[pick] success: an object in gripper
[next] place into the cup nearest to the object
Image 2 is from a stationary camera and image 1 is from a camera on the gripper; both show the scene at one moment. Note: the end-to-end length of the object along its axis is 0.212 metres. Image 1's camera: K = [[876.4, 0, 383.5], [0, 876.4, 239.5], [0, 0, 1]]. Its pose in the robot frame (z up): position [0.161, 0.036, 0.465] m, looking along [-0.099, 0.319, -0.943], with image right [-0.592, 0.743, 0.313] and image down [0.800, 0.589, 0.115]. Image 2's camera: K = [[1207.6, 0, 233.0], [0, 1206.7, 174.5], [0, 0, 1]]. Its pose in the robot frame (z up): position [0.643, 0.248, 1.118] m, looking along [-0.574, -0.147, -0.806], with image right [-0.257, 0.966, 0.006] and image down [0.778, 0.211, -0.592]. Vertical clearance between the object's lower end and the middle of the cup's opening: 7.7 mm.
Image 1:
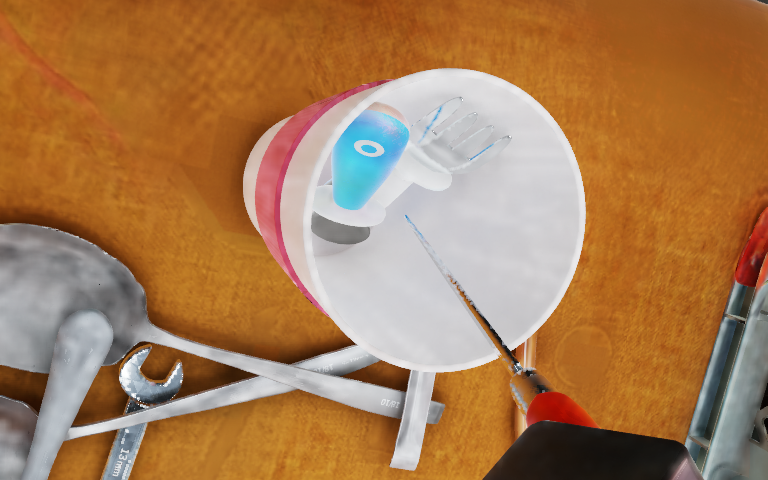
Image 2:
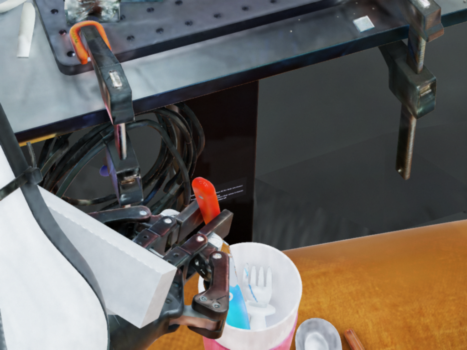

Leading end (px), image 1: (408, 221)
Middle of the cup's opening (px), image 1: (452, 223)
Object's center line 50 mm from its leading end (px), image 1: (445, 272)
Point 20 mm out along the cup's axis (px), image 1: (480, 230)
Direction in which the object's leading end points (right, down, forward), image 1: [-0.14, -0.25, 0.96]
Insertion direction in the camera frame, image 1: [-0.31, -0.12, 0.94]
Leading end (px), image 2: (231, 286)
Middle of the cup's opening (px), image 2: (250, 286)
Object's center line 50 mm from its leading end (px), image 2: (225, 265)
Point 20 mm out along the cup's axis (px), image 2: (250, 273)
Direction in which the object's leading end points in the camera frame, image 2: [0.10, 0.42, 0.90]
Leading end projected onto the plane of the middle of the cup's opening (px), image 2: (231, 290)
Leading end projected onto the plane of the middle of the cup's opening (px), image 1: (399, 218)
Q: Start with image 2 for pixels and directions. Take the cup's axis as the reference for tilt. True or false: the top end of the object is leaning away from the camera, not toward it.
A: False
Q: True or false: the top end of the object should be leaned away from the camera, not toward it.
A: True
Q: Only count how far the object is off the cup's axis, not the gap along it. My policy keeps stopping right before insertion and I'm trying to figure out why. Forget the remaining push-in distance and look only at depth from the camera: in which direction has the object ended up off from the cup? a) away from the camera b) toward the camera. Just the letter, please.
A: b
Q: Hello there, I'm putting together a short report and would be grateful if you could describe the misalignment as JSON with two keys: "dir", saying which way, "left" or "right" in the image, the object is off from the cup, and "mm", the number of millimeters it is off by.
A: {"dir": "left", "mm": 16}
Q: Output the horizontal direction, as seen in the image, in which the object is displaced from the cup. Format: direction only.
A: left
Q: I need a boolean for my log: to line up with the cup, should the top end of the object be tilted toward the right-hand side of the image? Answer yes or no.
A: yes
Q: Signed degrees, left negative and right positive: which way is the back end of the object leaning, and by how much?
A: -6°
